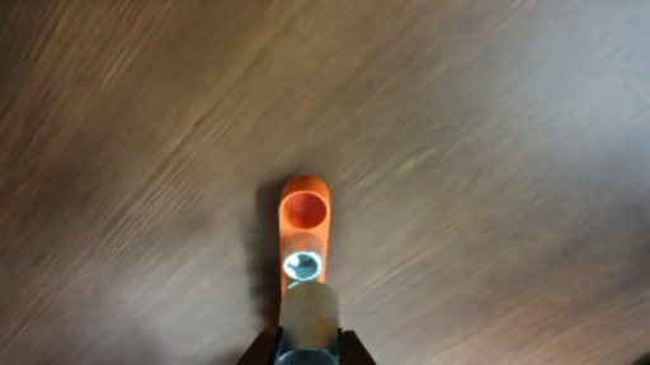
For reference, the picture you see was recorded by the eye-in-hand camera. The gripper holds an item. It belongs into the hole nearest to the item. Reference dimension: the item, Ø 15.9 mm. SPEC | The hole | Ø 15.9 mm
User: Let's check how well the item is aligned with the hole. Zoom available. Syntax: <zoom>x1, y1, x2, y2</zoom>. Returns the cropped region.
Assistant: <zoom>150, 65, 450, 365</zoom>
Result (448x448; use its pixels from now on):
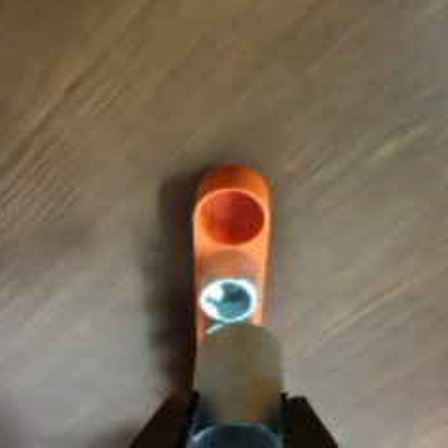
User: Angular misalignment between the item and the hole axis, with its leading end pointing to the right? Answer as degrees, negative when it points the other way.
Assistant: -0.4
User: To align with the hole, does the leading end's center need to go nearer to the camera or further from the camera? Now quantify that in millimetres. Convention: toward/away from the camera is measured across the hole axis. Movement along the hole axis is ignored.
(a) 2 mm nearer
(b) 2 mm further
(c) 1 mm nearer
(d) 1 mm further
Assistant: a
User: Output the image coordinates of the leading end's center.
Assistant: [239, 351]
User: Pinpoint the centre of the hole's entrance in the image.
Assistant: [231, 218]
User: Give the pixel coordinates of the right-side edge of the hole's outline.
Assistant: [264, 220]
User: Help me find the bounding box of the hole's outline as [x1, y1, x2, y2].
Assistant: [198, 191, 264, 244]
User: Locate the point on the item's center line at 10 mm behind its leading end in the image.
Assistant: [238, 396]
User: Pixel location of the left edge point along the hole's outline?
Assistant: [198, 217]
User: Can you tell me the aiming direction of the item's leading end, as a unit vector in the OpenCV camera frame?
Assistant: [-0.01, -0.51, 0.86]
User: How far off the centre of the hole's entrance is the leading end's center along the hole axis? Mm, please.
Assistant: 40 mm
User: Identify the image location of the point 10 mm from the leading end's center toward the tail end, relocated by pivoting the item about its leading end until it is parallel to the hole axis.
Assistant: [238, 396]
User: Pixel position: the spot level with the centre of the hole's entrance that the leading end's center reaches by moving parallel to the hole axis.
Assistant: [243, 227]
